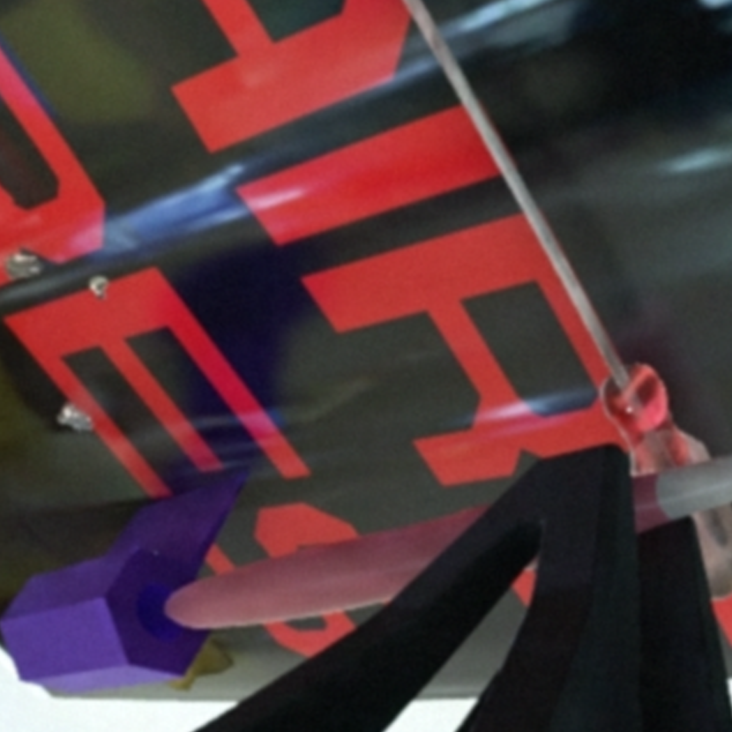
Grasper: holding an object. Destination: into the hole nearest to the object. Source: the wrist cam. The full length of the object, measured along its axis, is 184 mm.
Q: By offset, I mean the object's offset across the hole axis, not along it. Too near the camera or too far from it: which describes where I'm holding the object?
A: Too near the camera.

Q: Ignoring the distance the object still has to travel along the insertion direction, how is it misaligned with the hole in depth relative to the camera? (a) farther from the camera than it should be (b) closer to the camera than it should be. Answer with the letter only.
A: b

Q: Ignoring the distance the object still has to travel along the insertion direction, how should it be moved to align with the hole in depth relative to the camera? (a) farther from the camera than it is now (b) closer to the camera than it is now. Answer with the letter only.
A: a

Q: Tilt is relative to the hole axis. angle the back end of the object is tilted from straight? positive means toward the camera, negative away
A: +2.2°
